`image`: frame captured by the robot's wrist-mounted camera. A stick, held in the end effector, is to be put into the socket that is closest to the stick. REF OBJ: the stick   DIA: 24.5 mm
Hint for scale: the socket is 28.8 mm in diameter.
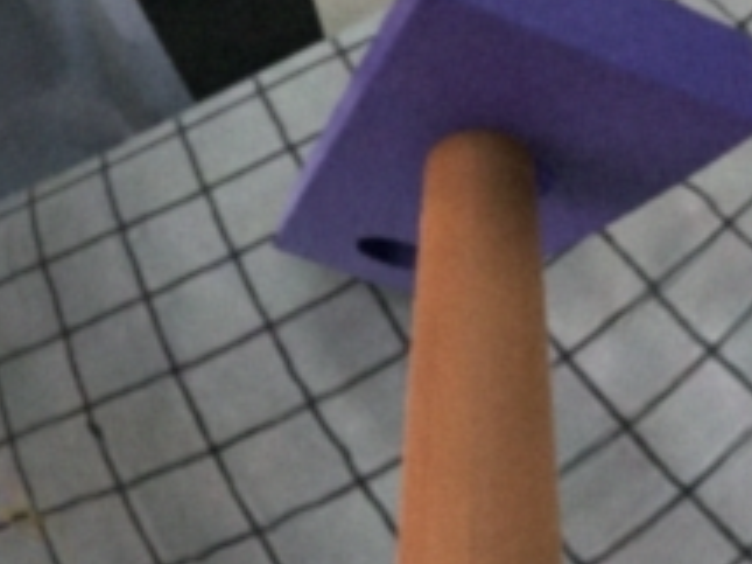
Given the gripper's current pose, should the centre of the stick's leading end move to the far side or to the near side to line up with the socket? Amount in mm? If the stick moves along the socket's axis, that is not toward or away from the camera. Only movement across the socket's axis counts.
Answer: 11.0 mm to the far side
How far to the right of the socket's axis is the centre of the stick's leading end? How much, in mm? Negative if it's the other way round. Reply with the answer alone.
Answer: -4.1
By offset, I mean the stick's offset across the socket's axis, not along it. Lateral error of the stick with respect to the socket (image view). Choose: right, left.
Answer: Left
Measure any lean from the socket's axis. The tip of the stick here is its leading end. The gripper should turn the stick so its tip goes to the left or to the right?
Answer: So the tip goes to the right.
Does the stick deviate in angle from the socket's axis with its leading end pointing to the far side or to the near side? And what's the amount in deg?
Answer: 14° to the far side
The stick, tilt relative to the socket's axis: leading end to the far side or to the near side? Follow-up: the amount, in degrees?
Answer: 14° to the far side
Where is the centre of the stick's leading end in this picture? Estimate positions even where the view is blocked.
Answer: (480, 164)
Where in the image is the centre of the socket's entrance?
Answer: (496, 176)
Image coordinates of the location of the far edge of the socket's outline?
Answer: (491, 200)
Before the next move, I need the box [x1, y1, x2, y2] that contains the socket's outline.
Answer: [437, 146, 555, 201]
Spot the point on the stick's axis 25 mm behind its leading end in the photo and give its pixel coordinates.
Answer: (480, 256)
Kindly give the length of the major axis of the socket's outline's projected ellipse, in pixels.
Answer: 119
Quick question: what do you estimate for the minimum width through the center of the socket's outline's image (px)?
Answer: 53
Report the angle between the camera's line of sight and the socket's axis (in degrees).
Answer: 63
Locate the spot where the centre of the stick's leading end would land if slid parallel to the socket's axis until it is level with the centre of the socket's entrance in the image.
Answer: (482, 152)
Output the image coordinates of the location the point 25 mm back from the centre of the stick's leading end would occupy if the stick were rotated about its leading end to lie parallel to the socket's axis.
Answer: (462, 267)
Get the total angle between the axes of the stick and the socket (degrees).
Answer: 15
